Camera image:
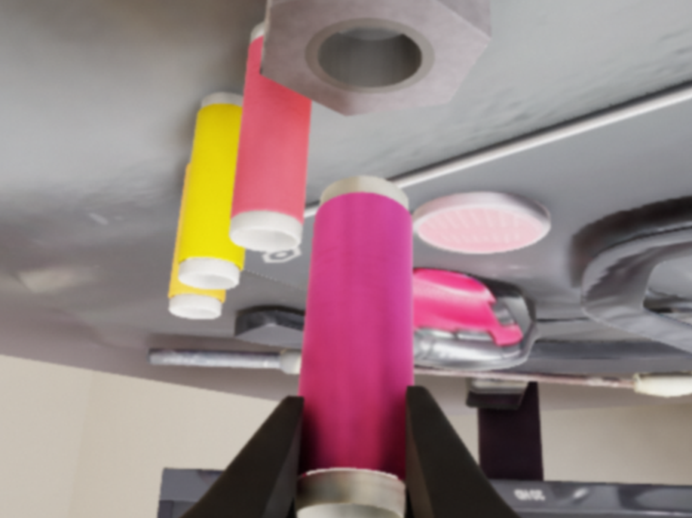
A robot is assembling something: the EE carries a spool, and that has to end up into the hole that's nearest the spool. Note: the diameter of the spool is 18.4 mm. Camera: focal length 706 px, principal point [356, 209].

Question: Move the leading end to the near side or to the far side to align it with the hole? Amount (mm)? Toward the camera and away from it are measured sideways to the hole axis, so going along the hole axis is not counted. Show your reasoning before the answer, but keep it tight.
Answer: Leading end at [364, 202], hole at [369, 59]
Gap along the axis ≈ 29.7 mm
Pushed straight in, it lands at [368, 71]
Its miss has a component of 12.2 px to the far side
Scale that way ≈ 2.77 px/mm
Offset = 12.2 / 2.77 = 4.4 mm
Final answer: 4.4 mm to the near side
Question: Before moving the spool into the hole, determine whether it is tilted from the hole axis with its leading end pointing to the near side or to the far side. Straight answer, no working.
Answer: far side
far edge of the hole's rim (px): [368, 87]
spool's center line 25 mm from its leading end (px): [359, 317]
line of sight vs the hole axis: 55 degrees
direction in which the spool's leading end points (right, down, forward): [0.04, -0.80, 0.60]
